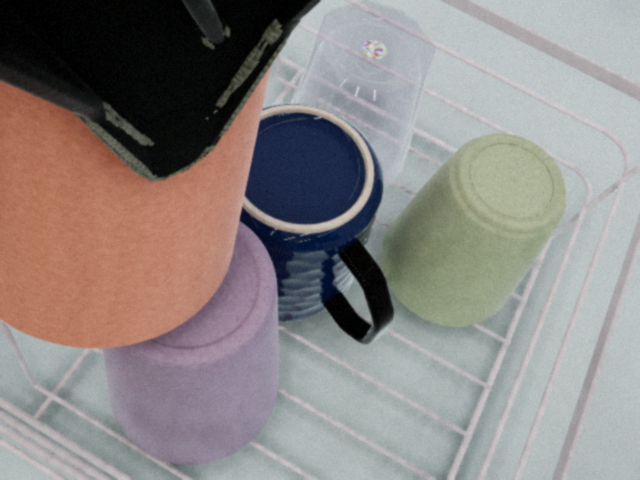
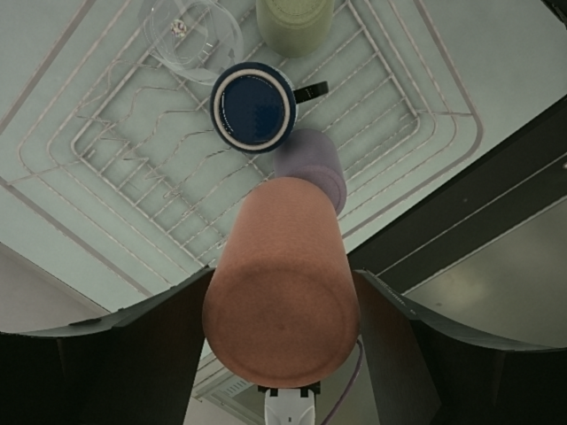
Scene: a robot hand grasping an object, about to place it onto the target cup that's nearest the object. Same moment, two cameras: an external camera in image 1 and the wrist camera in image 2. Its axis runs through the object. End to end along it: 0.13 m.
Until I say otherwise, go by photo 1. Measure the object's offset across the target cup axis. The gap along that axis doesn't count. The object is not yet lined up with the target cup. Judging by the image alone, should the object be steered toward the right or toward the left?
Toward the right
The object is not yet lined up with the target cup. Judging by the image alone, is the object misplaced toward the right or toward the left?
Toward the left
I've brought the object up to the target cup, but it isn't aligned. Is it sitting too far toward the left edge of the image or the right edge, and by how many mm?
The left edge, 24 mm
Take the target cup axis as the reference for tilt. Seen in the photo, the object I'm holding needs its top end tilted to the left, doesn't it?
Yes
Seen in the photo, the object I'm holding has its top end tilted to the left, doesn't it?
No
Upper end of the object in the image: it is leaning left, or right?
right
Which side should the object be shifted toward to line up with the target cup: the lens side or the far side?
the lens side
